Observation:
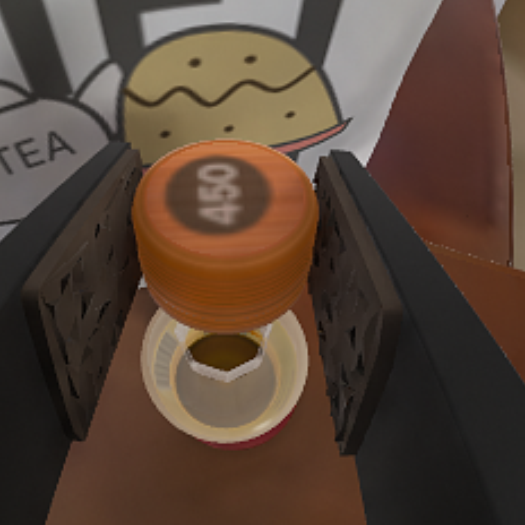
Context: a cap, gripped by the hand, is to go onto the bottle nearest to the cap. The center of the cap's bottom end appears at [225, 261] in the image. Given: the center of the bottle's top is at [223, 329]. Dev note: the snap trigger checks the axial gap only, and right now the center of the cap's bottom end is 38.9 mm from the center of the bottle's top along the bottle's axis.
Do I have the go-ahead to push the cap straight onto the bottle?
Not yet. Swing the cap's top 16° down in the image, pivoting on its lower end. Shift the cap 0.0051 m down in the image. Then slide it straight on.
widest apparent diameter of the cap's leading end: 164 px
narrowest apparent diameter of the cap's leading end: 133 px
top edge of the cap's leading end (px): [228, 201]
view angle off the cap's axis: 36°
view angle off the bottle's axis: 12°
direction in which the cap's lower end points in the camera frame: [-0.05, 0.69, 0.72]
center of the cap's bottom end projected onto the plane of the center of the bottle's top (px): [225, 311]
